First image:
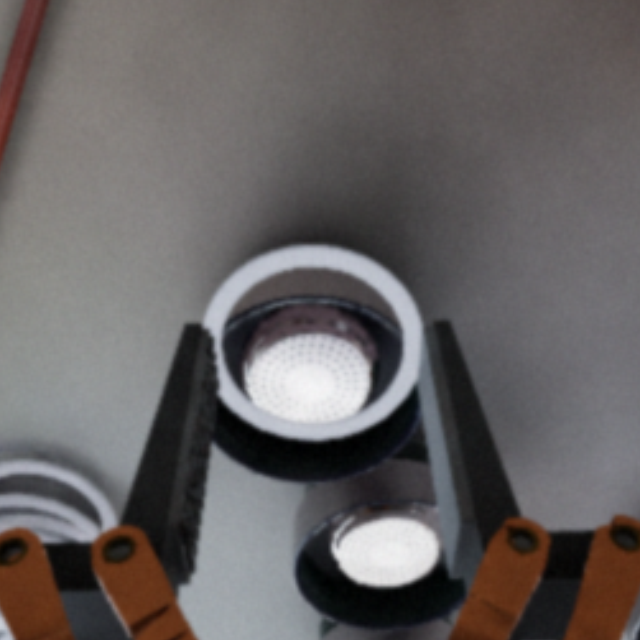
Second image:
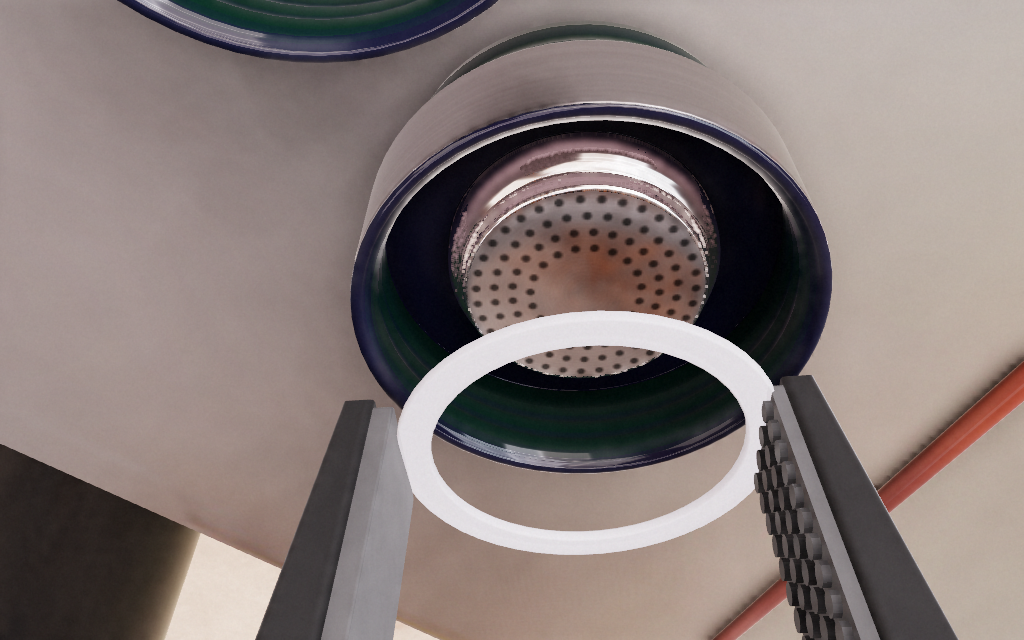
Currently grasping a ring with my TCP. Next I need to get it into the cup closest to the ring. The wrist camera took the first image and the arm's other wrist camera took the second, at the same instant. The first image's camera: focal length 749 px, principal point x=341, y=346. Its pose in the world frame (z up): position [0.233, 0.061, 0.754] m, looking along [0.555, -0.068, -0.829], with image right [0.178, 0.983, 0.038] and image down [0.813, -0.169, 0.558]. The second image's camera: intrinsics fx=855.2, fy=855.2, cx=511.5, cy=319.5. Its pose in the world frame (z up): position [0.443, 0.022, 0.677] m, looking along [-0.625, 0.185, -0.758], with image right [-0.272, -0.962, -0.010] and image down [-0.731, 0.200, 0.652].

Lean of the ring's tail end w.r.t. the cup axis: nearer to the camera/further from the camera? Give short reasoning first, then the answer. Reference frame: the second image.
If it were straight, the ring would be seen about 49° from end-on
It's seen about 53° from end-on
Its tail end leans 53 - 49 = 4° further from the camera, so its leading end points nearer to the camera
=> further

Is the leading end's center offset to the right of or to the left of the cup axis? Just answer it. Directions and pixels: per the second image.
left

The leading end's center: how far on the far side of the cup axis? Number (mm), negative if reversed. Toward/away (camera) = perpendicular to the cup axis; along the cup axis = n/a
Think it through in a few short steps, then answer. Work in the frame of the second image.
The second image: leading end at x=587, y=445, cup at x=588, y=323
The first image: leading end at x=313, y=347, cup at x=310, y=398
Let g be the gap along the axis, d the offset away from the second image's camera, and s the offset to the right in the second image
s ≈ -1.6 mm
In the second image it looks 18.9 mm out along the axis: 0.66 g + 0.75 d + 0.01 s = 18.9
In the first image it looks -13.5 mm out along the axis: 0.61 g - 0.79 d + 0.03 s = -13.5
Solving: g = 5.0 mm, d = 20.9 mm
=> 20.9

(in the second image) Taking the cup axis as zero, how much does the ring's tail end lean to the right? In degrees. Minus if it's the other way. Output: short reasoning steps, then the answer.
Leading end at x=587, y=445
10 mm back along its center line: x=592, y=500
If it were straight, that would be at x=591, y=498
The difference has a component of 1.3 px to the right
At about 6.85 px/mm, that's 1.3 / 6.85 = 0.2 mm
Its tail end leans asin(0.2 / 10) = 1° that way, so its leading end points to the left
=> 1
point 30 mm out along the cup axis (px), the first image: x=310, y=471
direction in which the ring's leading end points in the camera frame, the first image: [-0.02, -0.50, 0.87]
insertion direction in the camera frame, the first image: [-0.04, -0.56, 0.83]
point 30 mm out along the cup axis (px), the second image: x=602, y=491
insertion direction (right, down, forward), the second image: [0.01, -0.65, 0.76]
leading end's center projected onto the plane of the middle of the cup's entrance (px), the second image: x=585, y=422
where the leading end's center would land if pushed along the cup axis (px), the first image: x=313, y=337

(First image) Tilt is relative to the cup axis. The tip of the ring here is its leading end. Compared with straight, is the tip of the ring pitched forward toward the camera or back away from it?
The tip is pitched back away from the camera.

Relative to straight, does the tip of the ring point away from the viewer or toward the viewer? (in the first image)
away

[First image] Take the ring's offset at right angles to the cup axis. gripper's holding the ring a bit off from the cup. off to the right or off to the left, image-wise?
to the right
